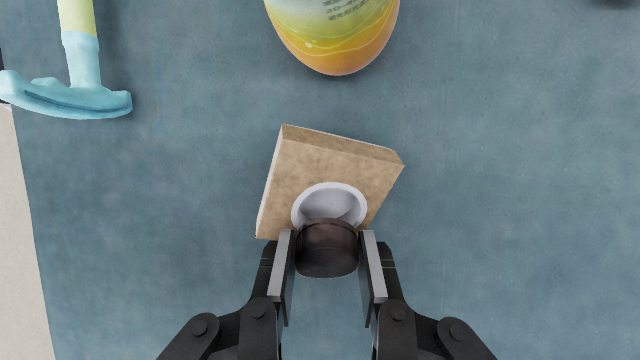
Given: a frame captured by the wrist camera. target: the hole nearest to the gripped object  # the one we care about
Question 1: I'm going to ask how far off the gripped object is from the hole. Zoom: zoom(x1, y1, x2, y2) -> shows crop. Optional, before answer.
zoom(250, 180, 380, 310)
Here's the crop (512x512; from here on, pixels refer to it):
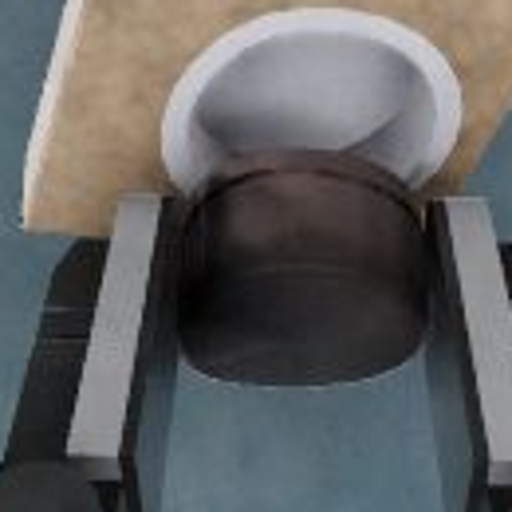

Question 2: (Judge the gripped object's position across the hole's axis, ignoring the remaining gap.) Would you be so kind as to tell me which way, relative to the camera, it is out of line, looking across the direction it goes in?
Away from the camera

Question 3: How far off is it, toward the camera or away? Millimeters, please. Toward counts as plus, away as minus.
-10 mm

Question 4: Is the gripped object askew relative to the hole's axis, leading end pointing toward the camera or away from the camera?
Toward

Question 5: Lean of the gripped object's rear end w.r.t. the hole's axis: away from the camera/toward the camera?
Away
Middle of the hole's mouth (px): x=310, y=130
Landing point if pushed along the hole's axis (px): x=293, y=189
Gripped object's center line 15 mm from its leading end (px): x=301, y=325
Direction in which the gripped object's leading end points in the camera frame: [0.00, -0.70, 0.71]

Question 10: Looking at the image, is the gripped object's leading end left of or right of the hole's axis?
Left

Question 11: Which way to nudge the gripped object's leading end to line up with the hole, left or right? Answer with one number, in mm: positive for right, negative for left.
+4

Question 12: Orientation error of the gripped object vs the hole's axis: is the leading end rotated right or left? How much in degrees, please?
Right, 8.0°

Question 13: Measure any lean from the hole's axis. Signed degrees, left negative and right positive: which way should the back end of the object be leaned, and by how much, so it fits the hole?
+8.0°
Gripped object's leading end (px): x=298, y=218
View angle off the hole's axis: 45.6°
